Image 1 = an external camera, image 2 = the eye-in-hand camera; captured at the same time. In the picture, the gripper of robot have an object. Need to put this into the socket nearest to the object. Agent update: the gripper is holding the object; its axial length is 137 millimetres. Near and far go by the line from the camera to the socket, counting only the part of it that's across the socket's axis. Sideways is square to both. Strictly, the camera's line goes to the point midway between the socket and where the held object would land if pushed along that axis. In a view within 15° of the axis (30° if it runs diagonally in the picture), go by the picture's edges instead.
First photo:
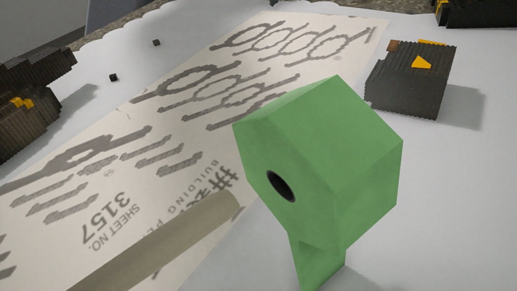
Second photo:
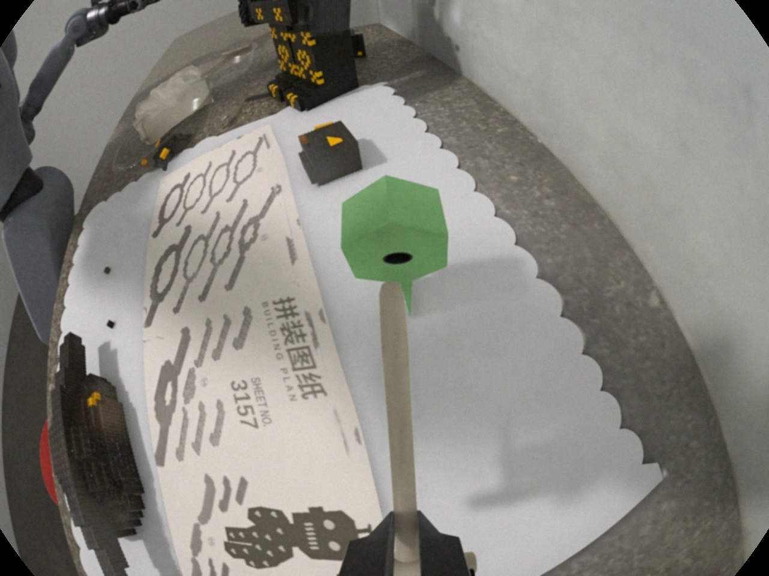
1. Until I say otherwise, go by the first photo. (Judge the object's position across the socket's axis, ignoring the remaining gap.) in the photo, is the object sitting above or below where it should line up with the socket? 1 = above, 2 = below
1
